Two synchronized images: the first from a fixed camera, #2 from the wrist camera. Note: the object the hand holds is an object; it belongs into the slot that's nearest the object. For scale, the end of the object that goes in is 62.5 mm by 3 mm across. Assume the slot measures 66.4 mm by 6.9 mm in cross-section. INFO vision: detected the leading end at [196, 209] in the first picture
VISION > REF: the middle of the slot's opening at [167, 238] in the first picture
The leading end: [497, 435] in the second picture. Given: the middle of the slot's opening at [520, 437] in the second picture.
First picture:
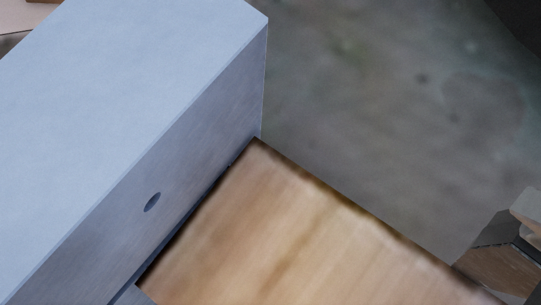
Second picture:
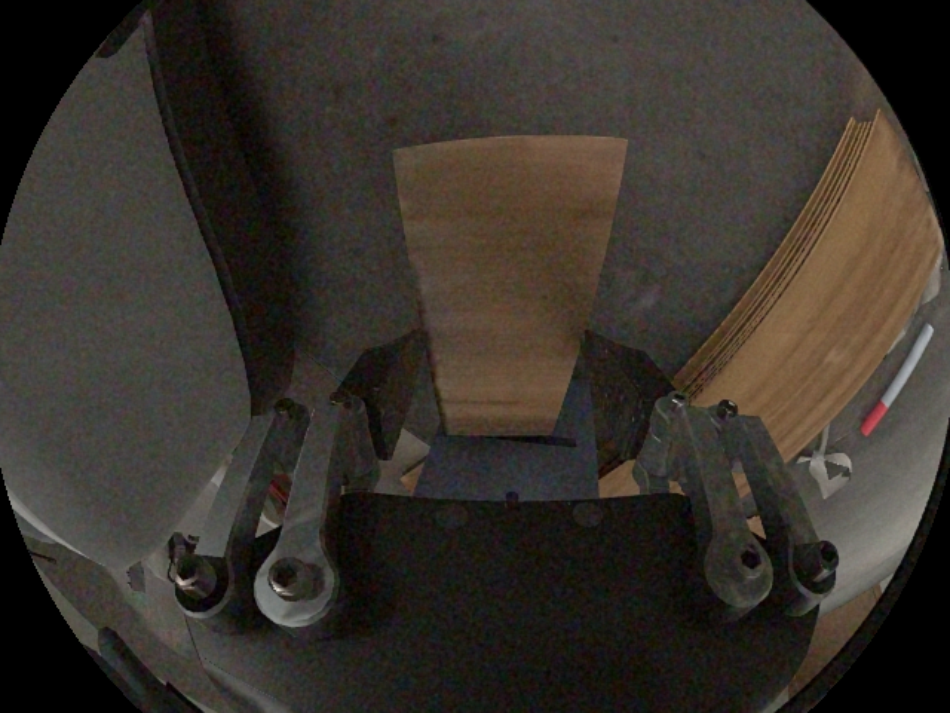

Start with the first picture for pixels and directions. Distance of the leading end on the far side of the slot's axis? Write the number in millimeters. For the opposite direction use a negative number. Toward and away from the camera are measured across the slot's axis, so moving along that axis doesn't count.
0
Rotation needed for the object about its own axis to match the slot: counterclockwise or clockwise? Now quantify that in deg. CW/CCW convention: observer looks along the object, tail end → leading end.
Clockwise, 9 deg
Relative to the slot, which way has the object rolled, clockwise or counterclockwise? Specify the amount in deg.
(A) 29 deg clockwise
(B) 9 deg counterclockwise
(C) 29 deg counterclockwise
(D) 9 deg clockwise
B
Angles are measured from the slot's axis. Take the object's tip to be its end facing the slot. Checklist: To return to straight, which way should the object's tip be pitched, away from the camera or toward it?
The tip should be pitched 14° toward the camera.
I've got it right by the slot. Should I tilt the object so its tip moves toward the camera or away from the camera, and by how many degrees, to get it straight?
Tip toward the camera, 14°
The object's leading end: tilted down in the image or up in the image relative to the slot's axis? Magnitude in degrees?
0 deg
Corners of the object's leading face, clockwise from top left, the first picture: [253, 135], [256, 138], [138, 285], [134, 283]
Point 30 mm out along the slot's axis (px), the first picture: [238, 296]
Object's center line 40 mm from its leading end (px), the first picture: [288, 280]
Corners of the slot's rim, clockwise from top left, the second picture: [465, 426], [576, 439], [576, 447], [463, 434]
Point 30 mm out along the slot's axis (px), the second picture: [525, 399]
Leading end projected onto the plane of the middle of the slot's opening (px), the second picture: [497, 436]
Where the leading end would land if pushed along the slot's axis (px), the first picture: [193, 207]
